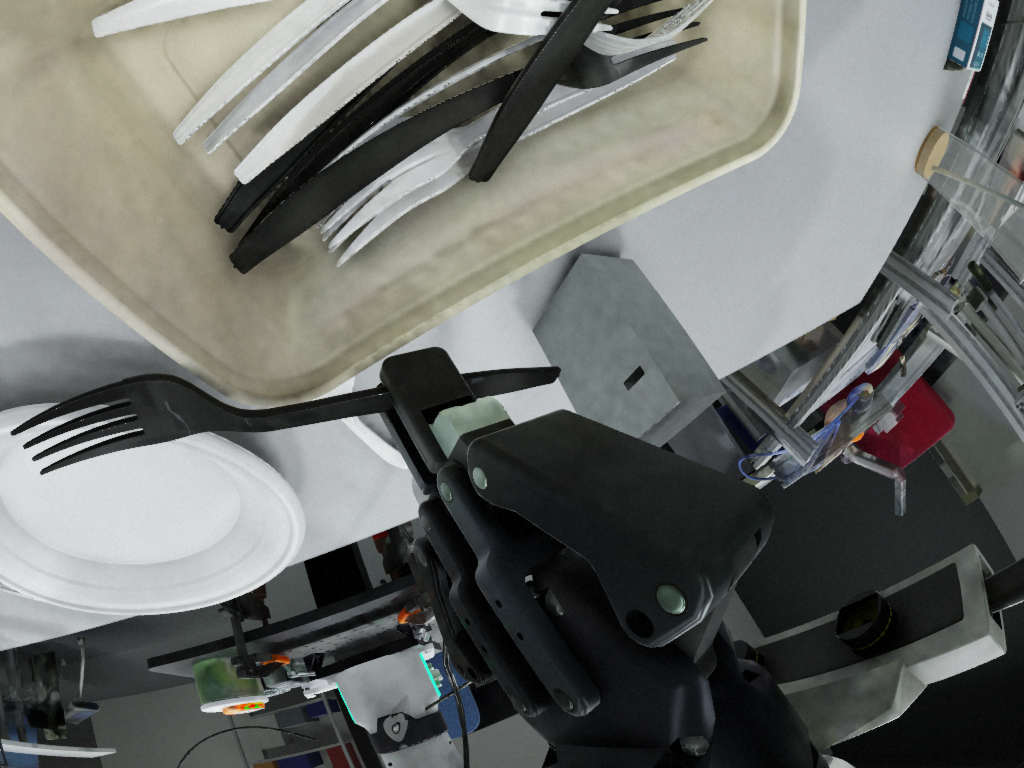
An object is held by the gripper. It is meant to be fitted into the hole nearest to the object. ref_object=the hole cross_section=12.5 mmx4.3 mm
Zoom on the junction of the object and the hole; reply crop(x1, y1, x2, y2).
crop(480, 250, 760, 530)
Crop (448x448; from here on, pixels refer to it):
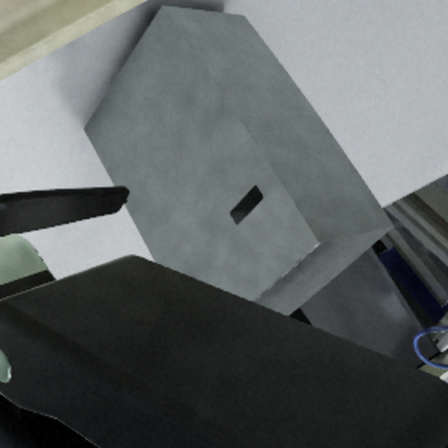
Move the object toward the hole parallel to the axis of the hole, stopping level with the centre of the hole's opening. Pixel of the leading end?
(227, 187)
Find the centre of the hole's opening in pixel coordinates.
(246, 205)
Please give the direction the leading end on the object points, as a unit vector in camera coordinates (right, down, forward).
[0.83, -0.14, 0.54]
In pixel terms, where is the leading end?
(125, 198)
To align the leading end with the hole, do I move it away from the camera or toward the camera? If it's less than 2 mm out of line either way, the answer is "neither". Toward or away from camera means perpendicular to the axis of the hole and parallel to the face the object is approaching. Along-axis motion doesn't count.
Toward
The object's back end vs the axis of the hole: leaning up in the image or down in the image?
Down
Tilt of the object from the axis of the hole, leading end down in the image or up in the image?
Up
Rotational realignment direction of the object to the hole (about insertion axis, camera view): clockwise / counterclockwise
clockwise
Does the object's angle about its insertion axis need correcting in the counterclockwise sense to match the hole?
No.
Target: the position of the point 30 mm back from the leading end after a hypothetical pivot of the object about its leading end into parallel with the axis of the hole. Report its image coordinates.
(14, 211)
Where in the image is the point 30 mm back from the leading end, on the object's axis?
(14, 216)
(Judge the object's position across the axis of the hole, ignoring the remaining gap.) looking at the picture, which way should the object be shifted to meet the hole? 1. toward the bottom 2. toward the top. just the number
1
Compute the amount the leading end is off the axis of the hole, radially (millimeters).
7.8 mm
